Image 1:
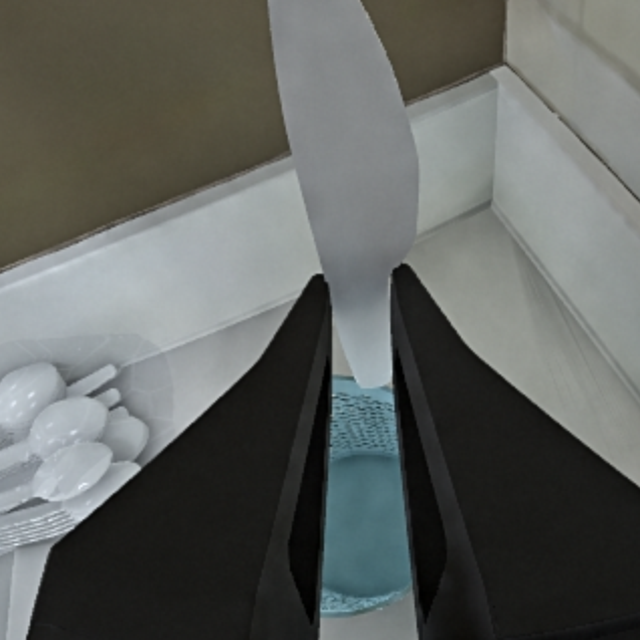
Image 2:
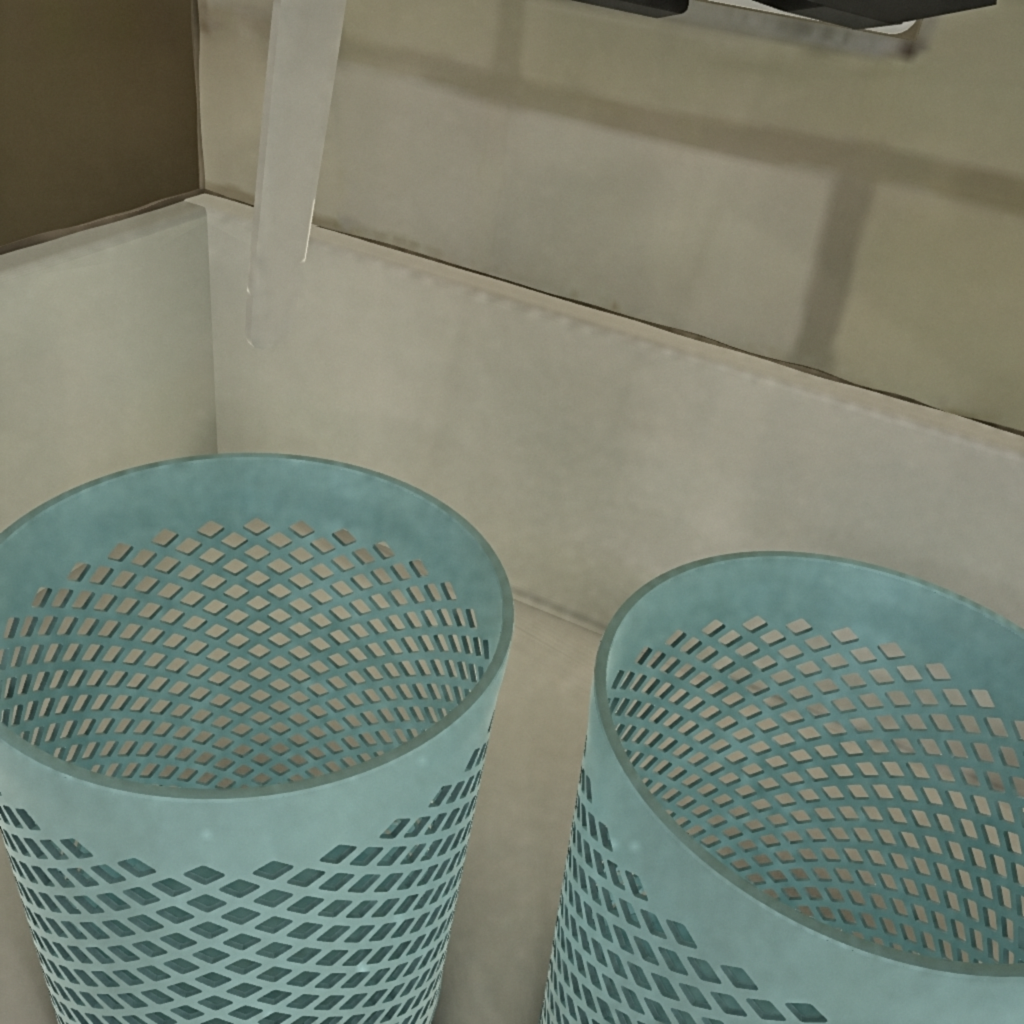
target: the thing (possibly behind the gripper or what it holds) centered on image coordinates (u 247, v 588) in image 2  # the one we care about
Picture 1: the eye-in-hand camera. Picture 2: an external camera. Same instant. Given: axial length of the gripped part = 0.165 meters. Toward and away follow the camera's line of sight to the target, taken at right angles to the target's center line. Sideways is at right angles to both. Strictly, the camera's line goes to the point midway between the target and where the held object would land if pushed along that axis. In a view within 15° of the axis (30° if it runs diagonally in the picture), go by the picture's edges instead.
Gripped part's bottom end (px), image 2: [266, 345]
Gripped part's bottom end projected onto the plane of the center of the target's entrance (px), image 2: [268, 473]
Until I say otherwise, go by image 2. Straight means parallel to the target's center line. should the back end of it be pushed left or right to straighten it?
left
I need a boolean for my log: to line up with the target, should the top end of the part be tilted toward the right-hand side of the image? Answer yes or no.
no
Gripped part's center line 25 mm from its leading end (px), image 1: [372, 365]
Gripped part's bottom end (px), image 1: [374, 384]
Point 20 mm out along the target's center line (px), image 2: [244, 489]
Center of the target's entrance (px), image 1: [326, 492]
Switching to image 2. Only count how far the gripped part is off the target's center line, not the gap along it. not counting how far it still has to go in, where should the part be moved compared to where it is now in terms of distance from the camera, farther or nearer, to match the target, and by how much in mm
nearer, 37.1 mm
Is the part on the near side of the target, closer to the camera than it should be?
No
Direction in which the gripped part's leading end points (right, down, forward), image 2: [-0.25, 0.79, 0.56]
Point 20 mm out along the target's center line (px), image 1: [314, 483]
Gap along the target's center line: 27.8 mm
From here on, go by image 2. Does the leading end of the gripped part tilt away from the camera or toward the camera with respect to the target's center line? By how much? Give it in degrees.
Away, 4°
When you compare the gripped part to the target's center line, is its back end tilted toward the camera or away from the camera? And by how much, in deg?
Toward, 4°
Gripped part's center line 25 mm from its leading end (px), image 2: [284, 218]
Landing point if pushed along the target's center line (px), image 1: [383, 408]
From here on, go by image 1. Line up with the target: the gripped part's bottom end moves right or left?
Left
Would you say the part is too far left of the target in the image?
No
